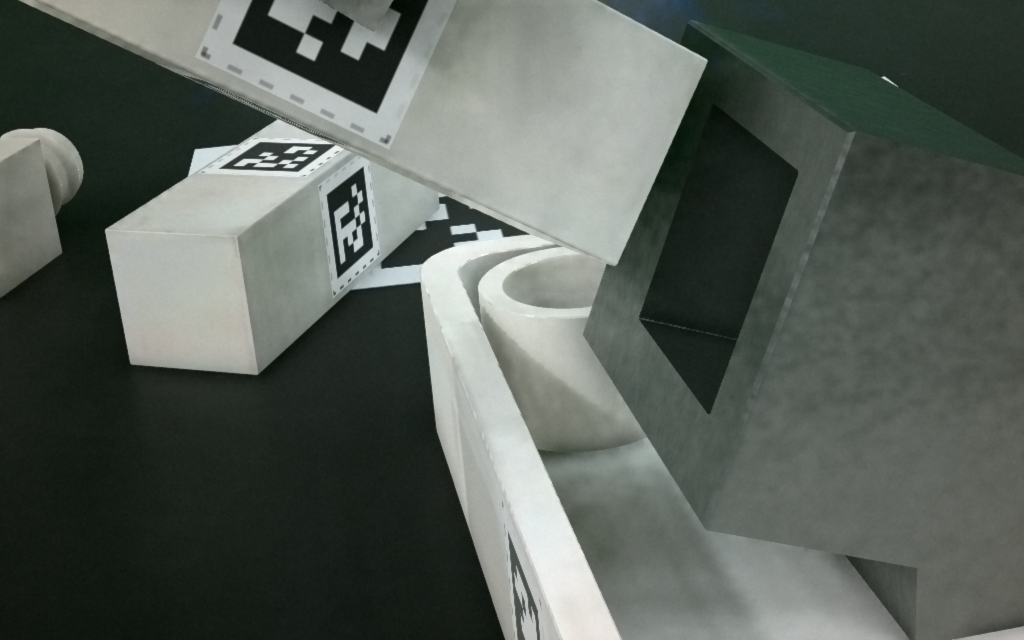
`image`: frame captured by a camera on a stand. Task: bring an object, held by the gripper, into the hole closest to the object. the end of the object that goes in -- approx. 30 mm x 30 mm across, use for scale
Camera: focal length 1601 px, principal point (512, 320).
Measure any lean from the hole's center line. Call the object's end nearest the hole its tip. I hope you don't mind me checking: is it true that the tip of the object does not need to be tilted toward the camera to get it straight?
No
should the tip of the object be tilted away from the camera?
no
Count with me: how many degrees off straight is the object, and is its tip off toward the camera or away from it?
6 degrees, away from the camera.
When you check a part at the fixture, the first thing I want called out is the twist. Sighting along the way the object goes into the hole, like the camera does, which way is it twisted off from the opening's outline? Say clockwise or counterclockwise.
counterclockwise
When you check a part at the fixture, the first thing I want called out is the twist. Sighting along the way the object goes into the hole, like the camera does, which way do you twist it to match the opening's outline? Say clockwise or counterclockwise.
clockwise
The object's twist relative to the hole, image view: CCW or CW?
CCW
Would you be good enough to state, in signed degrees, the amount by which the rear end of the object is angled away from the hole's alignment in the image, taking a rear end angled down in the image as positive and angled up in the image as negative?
-11°
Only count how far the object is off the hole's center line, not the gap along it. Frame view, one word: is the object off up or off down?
up
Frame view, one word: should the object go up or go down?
down
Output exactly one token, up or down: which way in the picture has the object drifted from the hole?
up
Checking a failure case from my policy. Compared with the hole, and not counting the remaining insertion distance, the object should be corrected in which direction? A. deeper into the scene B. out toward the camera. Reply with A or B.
B
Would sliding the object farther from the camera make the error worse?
Yes
